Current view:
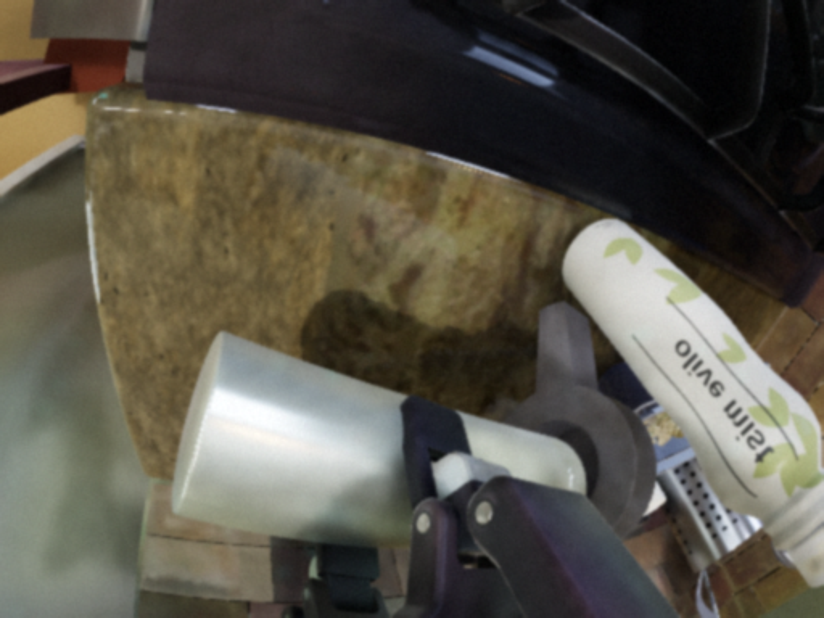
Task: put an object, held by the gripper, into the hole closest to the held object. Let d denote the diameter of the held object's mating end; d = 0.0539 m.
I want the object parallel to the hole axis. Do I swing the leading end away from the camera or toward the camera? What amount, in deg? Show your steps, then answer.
If it were straight, the object would be seen about 35° from end-on
It's seen about 36° from end-on
Its tail end leans 36 - 35 = 1° away from the camera, so its leading end points toward the camera
=> away, 1 degree
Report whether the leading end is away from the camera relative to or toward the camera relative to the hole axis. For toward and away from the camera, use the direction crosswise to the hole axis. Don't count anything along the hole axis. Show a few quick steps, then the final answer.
Leading end at (538, 491), hole at (552, 471)
Gap along the axis ≈ 16.2 mm
Pushed straight in, it lands at (556, 492)
Its miss has a component of 7.4 px toward the camera
Scale that way ≈ 1.61 px/mm
Offset = 7.4 / 1.61 = 4.6 mm
=> toward
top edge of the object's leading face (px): (546, 436)
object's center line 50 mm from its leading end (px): (463, 483)
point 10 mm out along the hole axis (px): (541, 469)
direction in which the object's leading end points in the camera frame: [0.79, 0.36, 0.49]
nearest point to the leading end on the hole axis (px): (534, 468)
